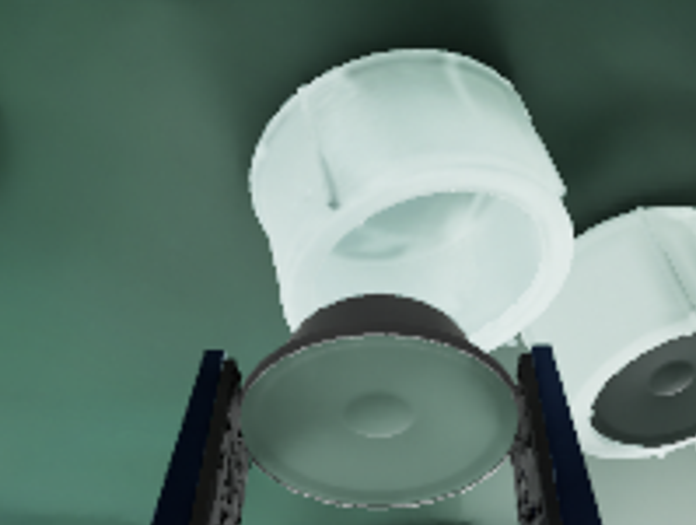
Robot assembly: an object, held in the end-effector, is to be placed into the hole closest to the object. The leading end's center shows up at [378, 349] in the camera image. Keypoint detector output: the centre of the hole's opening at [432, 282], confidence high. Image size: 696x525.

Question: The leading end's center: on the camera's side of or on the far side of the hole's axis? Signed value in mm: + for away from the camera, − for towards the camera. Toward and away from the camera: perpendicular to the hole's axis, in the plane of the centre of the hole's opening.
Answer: -6.9
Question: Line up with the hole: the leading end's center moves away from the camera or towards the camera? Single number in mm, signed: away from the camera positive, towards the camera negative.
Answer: 6.9
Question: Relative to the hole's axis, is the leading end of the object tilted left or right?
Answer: Right
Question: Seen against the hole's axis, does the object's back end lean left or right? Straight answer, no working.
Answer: Left
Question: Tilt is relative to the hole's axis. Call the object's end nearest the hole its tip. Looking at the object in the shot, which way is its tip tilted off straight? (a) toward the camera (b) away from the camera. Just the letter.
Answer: b
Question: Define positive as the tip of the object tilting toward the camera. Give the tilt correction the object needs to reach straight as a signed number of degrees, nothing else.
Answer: 6
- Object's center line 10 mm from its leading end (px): [378, 389]
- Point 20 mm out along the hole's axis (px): [457, 356]
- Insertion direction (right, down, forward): [-0.16, -0.70, 0.69]
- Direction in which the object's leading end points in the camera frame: [0.05, -0.68, 0.74]
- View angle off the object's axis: 48°
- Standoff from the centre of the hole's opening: 18.0 mm
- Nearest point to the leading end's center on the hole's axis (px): [454, 348]
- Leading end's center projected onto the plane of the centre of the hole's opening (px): [360, 281]
